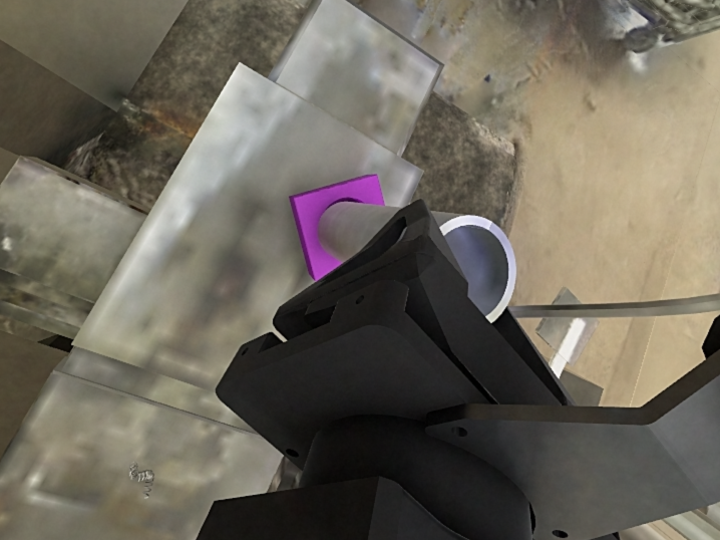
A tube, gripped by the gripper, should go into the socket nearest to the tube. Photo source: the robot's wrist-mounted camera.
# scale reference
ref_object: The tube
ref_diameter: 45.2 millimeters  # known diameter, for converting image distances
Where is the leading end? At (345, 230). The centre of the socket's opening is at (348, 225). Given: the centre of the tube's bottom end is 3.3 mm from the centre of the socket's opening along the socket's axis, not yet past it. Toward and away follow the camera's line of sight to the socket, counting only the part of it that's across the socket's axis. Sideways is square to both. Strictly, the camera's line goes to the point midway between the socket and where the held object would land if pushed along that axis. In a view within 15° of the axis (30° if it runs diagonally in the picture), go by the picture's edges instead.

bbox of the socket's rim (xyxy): [320, 197, 374, 254]
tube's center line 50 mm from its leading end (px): (367, 237)
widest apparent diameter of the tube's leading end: 58 px
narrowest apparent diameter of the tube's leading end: 54 px
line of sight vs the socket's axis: 18 deg
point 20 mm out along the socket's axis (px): (355, 228)
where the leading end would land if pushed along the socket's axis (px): (344, 229)

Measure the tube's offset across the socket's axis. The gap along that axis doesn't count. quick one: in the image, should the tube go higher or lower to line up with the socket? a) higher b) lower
a

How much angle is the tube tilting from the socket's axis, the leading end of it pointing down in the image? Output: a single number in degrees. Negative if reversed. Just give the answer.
1

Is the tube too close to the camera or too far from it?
Too close

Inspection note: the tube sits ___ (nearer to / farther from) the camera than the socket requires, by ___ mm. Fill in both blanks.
Nearer to, 1.9 mm
